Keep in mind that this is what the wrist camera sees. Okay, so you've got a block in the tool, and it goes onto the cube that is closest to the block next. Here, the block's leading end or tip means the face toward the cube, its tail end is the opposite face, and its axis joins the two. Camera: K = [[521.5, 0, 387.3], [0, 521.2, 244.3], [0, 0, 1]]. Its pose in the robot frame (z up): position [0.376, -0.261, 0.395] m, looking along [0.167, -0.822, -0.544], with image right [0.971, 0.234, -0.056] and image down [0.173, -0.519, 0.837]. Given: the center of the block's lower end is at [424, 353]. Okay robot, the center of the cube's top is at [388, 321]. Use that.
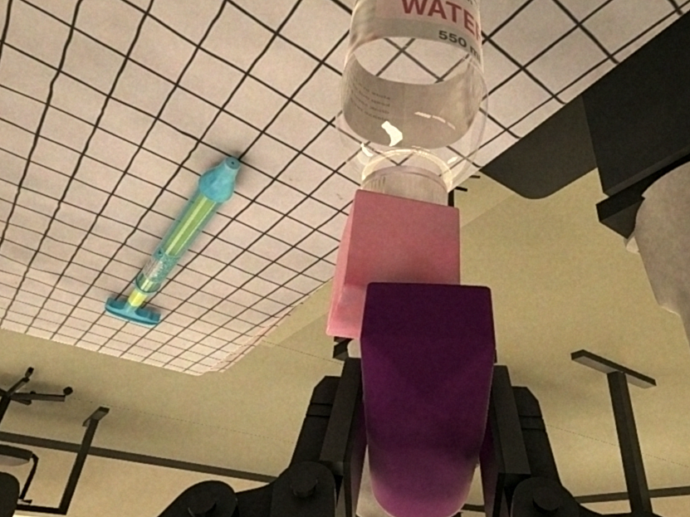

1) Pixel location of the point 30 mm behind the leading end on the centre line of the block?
[421, 455]
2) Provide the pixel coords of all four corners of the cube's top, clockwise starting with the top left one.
[342, 285], [462, 305], [425, 350], [324, 335]
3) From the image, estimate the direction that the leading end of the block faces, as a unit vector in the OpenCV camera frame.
[0.08, -0.70, 0.71]
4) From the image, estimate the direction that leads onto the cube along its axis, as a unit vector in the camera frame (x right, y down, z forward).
[0.06, -0.84, 0.54]
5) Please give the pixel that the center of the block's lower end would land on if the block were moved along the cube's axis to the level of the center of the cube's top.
[424, 323]
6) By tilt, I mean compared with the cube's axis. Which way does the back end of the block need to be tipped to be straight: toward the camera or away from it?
The back end needs to be tipped away from the camera.
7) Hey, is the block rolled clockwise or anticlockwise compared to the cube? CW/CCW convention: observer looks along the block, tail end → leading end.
Anticlockwise
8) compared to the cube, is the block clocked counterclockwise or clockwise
counterclockwise
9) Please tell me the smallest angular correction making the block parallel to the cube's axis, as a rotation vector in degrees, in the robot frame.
[12, 4, 0]
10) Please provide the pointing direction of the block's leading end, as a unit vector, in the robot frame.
[0.07, -0.21, -0.98]
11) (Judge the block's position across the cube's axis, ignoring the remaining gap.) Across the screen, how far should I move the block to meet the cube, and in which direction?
11.0 mm to the left
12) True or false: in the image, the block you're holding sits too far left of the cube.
False
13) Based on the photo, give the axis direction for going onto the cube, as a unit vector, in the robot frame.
[0.00, 0.00, -1.00]
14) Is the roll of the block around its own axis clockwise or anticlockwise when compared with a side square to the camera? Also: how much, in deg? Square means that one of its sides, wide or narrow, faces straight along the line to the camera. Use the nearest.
Clockwise, 1°
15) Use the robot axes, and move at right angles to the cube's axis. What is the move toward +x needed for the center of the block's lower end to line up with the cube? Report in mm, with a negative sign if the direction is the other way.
-10.7
